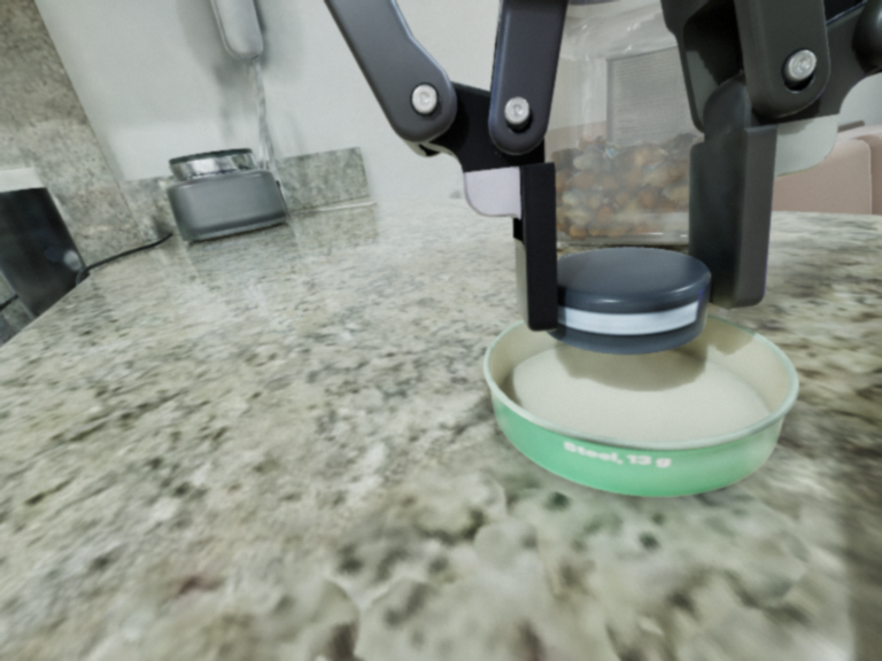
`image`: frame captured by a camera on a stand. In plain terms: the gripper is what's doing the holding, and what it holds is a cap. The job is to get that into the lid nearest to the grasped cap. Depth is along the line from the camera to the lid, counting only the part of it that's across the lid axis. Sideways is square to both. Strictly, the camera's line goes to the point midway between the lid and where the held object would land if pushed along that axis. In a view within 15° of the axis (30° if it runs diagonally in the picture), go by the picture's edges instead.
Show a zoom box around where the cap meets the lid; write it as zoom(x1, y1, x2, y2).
zoom(360, 130, 870, 640)
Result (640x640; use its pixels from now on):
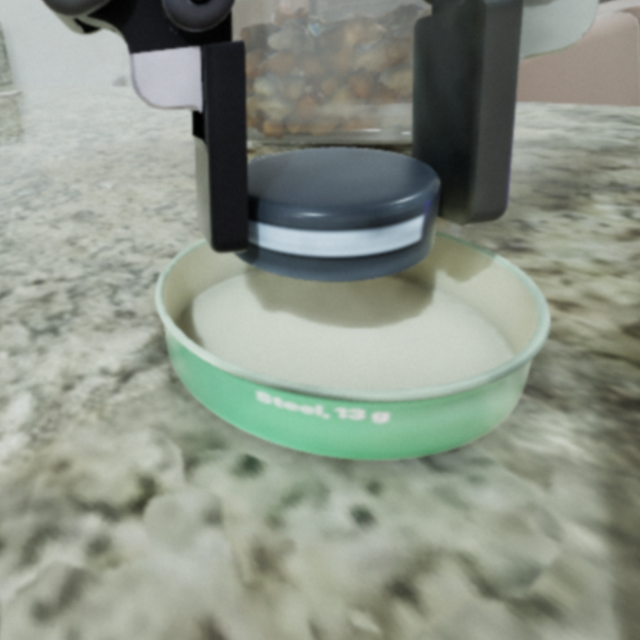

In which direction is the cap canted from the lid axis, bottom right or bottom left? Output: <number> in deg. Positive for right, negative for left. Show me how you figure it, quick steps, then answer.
Bottom at (322, 236)
10 mm back along its center line: (324, 192)
If it were straight, that would be at (323, 192)
The difference has a component of 0.6 px right
At about 5.26 px/mm, that's 0.6 / 5.26 = 0.1 mm
Its top leans asin(0.1 / 10) = 1° that way, so its bottom points left
Answer: -1

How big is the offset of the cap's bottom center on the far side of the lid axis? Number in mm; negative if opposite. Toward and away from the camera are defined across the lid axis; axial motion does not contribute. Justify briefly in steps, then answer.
Bottom at (322, 236), lid at (325, 278)
Gap along the axis ≈ 8.4 mm
Pushed straight in, it lands at (321, 270)
Its miss has a component of 7.9 px to the far side
Scale that way ≈ 2.15 px/mm
Offset = 7.9 / 2.15 = 3.7 mm
Answer: 3.7
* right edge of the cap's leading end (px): (432, 239)
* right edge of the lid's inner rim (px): (531, 288)
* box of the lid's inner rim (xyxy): [162, 218, 538, 386]
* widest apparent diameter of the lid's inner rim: 376 px
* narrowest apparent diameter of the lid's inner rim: 168 px
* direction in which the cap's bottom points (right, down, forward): [0.15, 0.89, 0.43]
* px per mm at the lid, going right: 5.1
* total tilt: 1°
